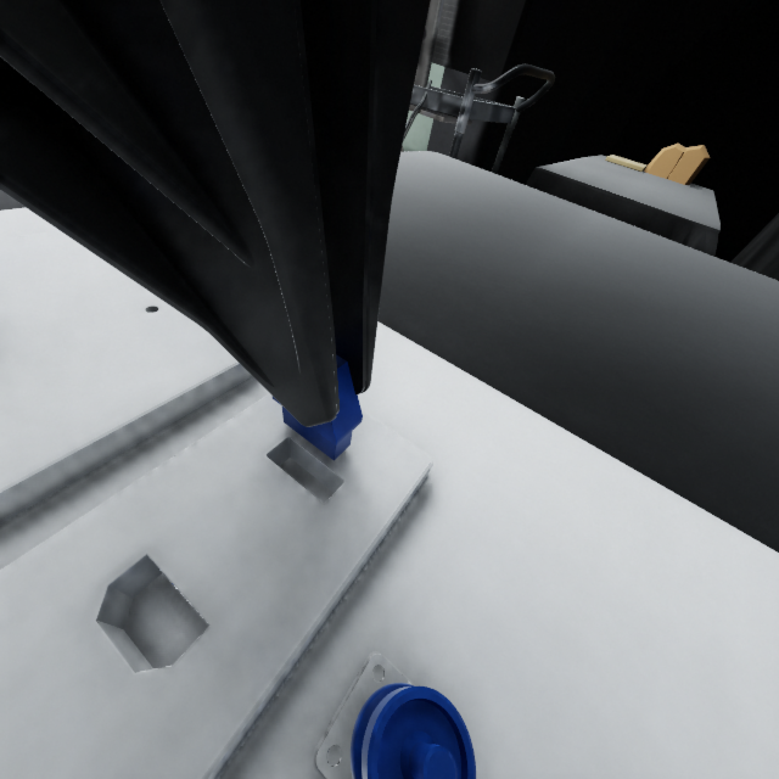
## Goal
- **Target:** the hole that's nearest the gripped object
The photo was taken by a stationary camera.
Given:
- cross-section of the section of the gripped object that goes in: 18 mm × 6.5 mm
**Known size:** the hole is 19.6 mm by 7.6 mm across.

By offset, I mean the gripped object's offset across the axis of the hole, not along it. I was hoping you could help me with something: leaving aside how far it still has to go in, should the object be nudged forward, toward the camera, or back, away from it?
forward
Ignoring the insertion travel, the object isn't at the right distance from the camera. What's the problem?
It's too far from the camera.
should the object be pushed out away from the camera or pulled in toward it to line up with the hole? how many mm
pulled in toward the camera, 9.3 mm
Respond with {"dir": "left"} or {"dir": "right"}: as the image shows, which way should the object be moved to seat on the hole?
{"dir": "left"}
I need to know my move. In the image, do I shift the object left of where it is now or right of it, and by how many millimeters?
Left of it, 2.7 mm
